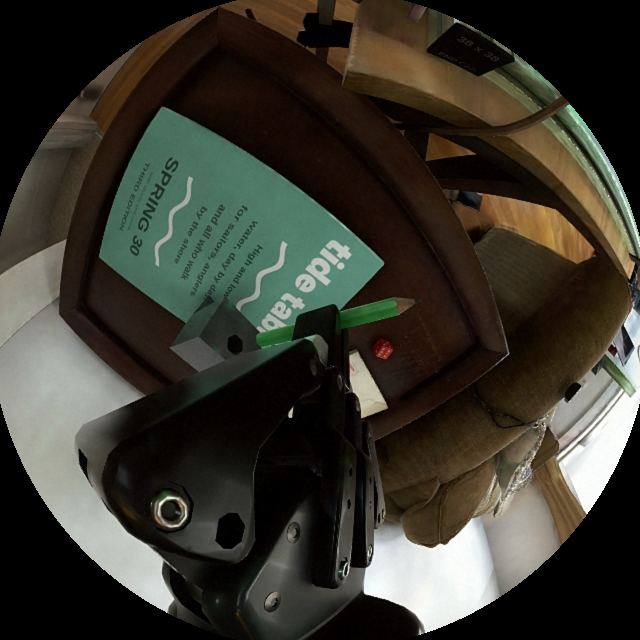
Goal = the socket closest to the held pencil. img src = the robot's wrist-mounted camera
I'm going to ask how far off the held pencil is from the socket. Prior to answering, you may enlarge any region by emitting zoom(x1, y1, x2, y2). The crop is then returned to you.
zoom(190, 290, 310, 410)
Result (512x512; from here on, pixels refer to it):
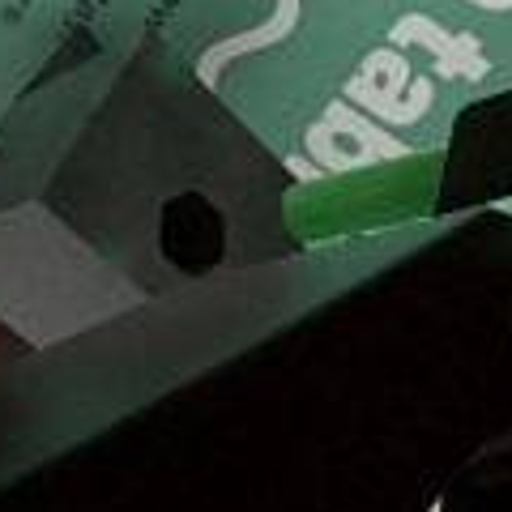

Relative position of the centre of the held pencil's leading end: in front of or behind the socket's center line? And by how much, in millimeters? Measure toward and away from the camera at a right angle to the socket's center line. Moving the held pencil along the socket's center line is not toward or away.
behind, 8.9 mm

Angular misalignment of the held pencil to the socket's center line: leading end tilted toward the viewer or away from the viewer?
toward

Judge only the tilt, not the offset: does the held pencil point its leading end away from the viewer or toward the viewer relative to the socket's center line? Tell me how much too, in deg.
toward, 9°

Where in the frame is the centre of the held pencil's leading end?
(301, 214)

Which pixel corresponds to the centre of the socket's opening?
(193, 233)

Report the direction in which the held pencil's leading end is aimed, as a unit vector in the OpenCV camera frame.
[-0.90, 0.23, 0.36]

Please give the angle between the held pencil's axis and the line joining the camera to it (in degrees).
53°

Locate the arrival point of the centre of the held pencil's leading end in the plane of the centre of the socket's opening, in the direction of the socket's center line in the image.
(241, 228)

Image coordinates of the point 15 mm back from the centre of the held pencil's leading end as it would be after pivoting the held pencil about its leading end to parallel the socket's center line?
(380, 194)
